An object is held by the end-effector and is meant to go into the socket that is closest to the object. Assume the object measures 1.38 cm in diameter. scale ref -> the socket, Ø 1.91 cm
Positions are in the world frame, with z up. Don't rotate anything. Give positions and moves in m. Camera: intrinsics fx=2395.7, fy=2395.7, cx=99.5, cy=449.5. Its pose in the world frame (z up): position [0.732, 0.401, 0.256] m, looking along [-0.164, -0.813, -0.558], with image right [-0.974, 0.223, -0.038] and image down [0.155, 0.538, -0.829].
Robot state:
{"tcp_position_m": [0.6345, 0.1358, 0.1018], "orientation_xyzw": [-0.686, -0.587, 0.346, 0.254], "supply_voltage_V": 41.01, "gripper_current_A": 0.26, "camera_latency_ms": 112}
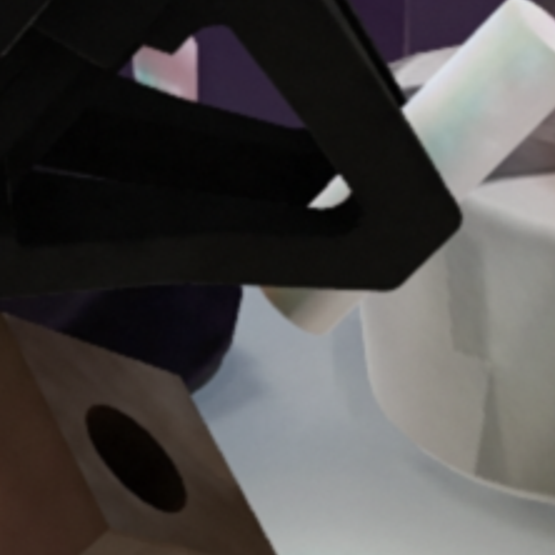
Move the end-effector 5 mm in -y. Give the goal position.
[0.6345, 0.1308, 0.1018]
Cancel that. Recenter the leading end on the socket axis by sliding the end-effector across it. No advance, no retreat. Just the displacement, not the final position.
[0.0004, 0.0036, -0.0004]
